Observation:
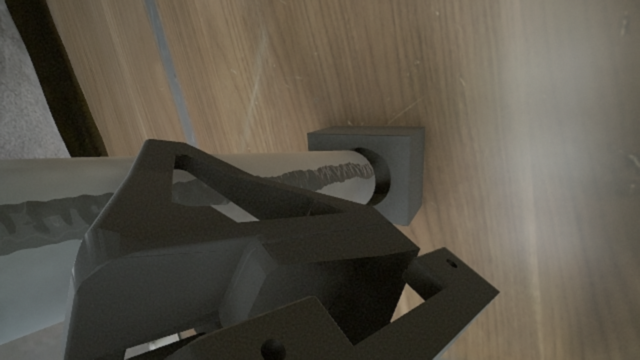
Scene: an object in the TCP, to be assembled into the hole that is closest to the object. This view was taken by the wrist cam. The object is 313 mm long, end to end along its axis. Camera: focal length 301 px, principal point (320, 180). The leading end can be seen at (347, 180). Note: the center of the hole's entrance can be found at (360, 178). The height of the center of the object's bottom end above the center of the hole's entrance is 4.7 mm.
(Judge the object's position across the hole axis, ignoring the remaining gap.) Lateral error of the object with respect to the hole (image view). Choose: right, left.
Left
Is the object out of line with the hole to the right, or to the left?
left
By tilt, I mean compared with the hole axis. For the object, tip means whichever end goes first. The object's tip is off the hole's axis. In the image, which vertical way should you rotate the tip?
Up
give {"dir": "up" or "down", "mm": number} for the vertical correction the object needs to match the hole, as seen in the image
{"dir": "up", "mm": 1.9}
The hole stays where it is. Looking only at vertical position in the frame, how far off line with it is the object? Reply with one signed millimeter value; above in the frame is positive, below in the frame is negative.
-1.9 mm
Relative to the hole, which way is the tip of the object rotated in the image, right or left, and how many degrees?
Right, 4 degrees
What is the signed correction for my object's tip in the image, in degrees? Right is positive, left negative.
-4°
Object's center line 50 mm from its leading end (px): (309, 188)
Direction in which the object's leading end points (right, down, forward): [0.55, -0.09, 0.83]
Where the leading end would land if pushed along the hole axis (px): (350, 178)
